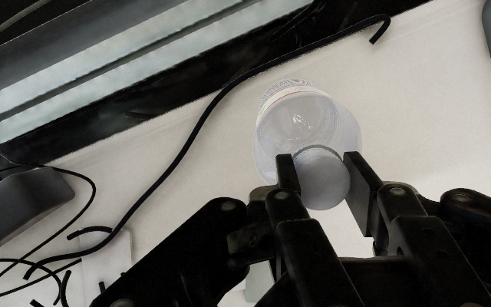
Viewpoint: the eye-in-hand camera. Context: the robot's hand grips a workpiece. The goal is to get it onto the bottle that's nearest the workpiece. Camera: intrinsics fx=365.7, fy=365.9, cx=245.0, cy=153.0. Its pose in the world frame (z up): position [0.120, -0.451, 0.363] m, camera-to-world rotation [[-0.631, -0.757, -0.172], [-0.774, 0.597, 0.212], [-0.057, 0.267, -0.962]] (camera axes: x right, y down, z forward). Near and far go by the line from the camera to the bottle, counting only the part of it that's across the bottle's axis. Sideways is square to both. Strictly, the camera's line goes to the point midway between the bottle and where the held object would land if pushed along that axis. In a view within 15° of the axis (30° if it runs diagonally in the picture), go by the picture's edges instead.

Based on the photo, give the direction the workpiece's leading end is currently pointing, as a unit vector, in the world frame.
[0.03, 0.03, -1.00]
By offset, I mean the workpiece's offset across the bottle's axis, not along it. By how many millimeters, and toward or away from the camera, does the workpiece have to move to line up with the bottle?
1.9 mm away from the camera.
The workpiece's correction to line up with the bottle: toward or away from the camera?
Away
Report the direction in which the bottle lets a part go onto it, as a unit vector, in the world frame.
[0.00, 0.00, -1.00]
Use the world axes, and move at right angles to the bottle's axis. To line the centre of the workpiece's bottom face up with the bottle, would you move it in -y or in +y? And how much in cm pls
-y, 0.03 cm
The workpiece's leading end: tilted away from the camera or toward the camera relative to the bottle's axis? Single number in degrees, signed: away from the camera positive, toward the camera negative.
-1
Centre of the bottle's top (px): [314, 165]
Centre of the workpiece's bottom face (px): [314, 172]
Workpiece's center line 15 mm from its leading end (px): [320, 183]
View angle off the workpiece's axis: 21 degrees
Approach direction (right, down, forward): [0.06, -0.27, 0.96]
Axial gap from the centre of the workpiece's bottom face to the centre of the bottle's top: 1.46 cm
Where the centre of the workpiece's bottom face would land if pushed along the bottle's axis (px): [311, 163]
